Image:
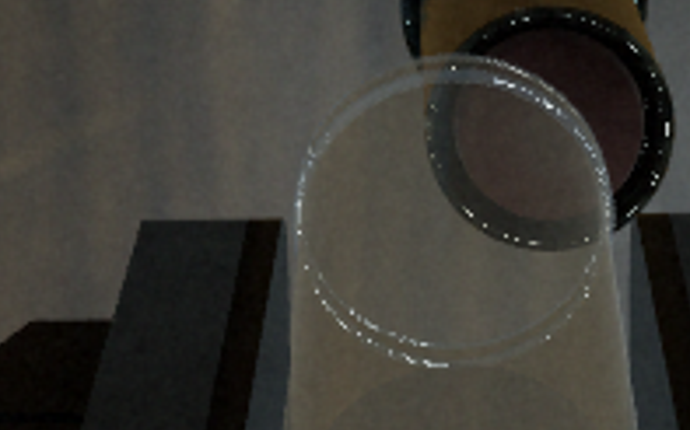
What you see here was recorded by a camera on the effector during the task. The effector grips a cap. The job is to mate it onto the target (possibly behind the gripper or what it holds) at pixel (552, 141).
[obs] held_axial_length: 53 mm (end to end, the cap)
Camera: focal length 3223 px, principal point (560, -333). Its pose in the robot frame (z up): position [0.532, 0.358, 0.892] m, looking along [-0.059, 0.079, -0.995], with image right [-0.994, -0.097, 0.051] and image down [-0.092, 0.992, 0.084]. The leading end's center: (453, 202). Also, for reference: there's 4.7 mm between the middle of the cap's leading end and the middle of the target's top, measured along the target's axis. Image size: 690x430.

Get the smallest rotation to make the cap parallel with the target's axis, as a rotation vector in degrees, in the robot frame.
[7, 0, 0]
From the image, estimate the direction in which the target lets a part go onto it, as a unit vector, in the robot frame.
[0.00, 0.00, -1.00]
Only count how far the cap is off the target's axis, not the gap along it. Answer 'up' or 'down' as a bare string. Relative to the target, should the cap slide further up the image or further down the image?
up
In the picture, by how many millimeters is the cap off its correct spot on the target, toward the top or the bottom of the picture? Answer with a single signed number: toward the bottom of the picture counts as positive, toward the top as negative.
+2.4 mm
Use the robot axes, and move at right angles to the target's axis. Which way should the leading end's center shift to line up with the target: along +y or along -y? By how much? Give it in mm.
-y, 2.9 mm
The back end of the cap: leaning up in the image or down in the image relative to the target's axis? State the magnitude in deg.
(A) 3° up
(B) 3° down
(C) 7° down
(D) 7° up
C
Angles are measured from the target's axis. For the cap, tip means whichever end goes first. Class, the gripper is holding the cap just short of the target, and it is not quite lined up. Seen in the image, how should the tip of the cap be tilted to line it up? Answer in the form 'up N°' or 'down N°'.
down 7°
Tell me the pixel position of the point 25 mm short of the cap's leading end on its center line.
(458, 388)
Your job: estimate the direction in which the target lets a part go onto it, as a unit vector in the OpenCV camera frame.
[-0.05, -0.08, 1.00]
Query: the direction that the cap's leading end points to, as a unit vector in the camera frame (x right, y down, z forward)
[-0.04, -0.21, 0.98]
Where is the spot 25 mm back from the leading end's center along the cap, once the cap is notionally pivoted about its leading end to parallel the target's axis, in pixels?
(462, 327)
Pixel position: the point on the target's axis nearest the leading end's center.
(556, 160)
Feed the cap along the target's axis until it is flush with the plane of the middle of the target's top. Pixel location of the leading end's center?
(451, 182)
